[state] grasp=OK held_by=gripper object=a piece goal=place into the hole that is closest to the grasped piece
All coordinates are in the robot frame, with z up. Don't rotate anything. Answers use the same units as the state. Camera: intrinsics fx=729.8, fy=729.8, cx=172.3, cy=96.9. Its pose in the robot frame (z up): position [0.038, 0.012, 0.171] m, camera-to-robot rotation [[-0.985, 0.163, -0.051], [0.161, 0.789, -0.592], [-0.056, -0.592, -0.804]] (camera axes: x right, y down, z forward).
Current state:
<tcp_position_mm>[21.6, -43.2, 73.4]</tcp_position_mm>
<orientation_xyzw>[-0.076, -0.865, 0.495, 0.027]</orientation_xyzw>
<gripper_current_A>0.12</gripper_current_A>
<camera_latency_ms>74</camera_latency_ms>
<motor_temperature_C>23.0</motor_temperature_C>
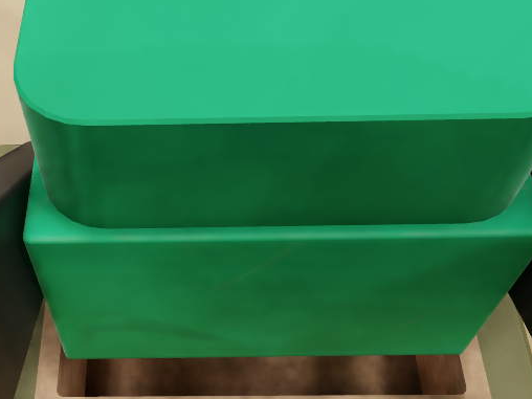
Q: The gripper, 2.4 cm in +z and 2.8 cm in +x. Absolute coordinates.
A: [49.6, -43.2, 97.4]
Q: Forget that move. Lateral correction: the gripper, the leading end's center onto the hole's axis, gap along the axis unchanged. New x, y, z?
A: [22.1, -42.5, 73.4]
